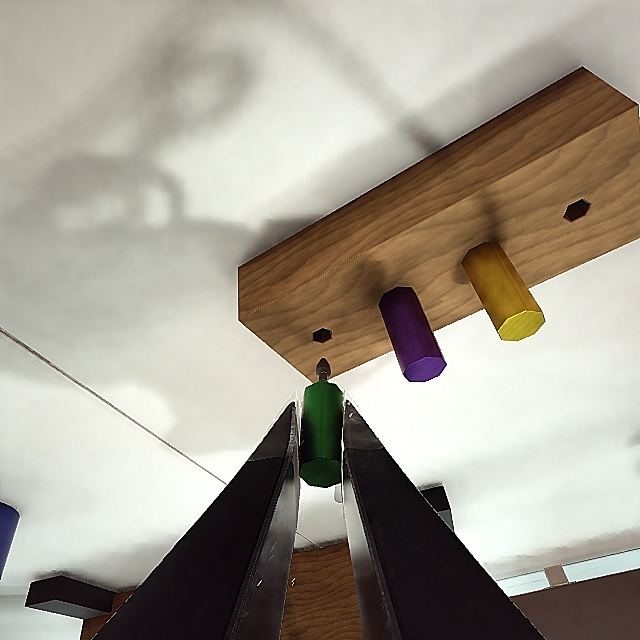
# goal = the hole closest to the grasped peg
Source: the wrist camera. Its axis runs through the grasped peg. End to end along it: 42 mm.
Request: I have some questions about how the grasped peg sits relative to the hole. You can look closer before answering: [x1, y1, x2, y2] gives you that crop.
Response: [240, 280, 410, 450]
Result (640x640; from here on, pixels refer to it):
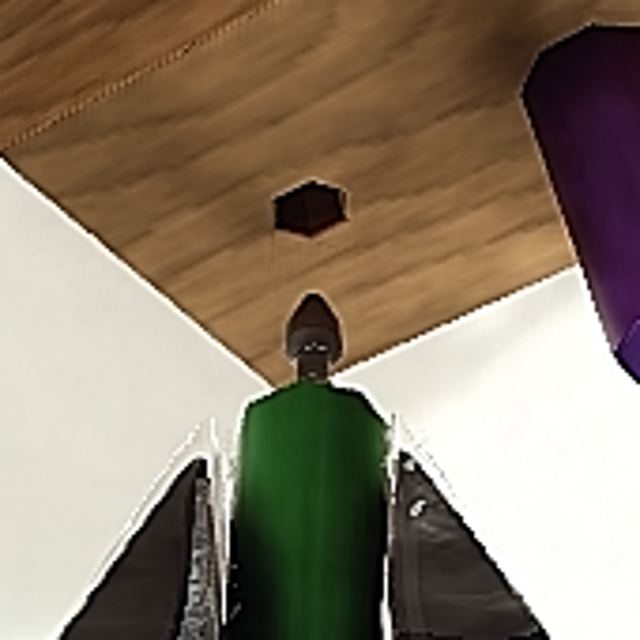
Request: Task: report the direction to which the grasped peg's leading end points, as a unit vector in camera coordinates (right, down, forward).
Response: [0.01, -0.56, 0.83]
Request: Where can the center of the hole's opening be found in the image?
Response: [311, 212]
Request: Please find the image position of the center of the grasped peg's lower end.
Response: [313, 299]
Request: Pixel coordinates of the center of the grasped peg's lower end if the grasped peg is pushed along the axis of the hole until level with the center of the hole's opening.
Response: [304, 242]
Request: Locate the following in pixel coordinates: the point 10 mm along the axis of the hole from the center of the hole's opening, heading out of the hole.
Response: [327, 307]
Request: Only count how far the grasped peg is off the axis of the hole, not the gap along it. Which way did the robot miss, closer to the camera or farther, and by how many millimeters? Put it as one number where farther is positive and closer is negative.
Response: +3.8 mm
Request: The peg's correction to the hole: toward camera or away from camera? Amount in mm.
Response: Toward camera, 3.8 mm.
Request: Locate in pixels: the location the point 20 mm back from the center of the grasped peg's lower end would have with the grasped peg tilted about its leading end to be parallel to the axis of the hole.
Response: [349, 510]
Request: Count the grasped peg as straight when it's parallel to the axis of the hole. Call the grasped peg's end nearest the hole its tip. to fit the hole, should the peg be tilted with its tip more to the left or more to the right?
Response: left
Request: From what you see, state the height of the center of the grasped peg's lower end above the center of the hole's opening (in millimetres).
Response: 6.1
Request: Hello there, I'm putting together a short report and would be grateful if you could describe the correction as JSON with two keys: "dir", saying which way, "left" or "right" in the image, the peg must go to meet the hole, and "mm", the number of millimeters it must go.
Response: {"dir": "right", "mm": 1.0}
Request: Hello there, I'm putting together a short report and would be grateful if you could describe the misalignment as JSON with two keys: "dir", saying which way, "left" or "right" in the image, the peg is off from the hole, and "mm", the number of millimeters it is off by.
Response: {"dir": "left", "mm": 1.0}
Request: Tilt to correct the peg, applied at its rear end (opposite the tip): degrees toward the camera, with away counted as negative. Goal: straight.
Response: -14°
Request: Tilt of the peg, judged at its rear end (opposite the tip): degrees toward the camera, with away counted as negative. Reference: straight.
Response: 14°
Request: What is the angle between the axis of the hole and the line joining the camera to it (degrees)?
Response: 50
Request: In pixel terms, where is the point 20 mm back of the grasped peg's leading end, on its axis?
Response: [312, 474]
